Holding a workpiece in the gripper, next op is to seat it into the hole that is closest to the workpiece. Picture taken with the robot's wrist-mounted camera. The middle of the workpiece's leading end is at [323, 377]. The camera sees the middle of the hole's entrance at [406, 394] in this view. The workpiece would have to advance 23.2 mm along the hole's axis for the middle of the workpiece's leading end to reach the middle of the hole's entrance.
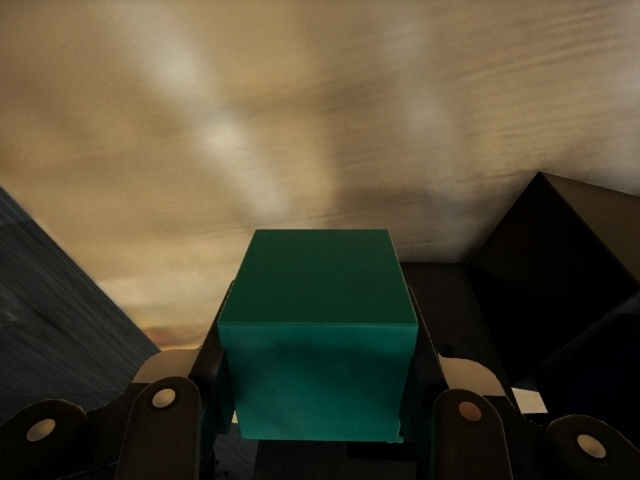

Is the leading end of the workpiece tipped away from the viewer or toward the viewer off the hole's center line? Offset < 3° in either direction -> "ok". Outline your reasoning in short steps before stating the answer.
If it were straight, the workpiece would be seen about 26° from end-on
It's seen about 38° from end-on
Its rear end leans 38 - 26 = 12° away from the viewer, so its leading end points toward the viewer
Final answer: Toward

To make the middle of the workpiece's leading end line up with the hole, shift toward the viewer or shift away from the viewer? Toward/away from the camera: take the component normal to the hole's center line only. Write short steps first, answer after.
Leading end at [323, 377], hole at [406, 394]
Gap along the axis ≈ 23.2 mm
Pushed straight in, it lands at [323, 406]
Its miss has a component of 33.1 px toward the viewer
Scale that way ≈ 2.56 px/mm
Offset = 33.1 / 2.56 = 12.9 mm
Final answer: Away

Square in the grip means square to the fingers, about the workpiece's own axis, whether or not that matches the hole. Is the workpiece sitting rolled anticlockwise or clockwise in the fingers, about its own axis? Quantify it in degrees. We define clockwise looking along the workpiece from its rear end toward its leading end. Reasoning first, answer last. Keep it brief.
Across its leading end, its midline runs from [256, 376] to [390, 378]
Square in the fingers, that would run from [256, 376] to [390, 377]
So it's rolled about 0°
Final answer: 0°

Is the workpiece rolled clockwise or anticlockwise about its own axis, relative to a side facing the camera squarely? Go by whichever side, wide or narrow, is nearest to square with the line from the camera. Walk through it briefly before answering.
Across its leading end, its midline runs from [256, 376] to [390, 378]
Square to the camera, that would run from [256, 378] to [389, 376]
So it's rolled about 2° clockwise
Final answer: Clockwise

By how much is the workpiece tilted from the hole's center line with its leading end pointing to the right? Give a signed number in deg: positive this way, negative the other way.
3

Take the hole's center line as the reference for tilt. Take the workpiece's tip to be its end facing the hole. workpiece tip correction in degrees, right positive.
-3

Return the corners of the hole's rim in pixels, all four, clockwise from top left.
[345, 341], [452, 344], [486, 464], [347, 458]

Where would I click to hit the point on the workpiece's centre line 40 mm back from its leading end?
[321, 283]

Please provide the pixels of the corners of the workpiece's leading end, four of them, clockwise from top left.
[267, 329], [381, 330], [402, 445], [242, 442]

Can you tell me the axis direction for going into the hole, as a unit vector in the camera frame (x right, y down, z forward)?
[0.01, 0.75, 0.66]

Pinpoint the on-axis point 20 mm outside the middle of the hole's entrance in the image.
[414, 369]

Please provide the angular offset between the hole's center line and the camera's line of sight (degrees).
27°

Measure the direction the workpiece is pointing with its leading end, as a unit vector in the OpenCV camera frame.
[0.02, 0.87, 0.49]

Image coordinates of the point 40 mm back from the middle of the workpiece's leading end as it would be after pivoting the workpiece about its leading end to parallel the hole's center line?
[321, 304]

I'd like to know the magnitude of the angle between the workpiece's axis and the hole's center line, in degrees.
12°

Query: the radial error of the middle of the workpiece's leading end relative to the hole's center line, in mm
33.0 mm
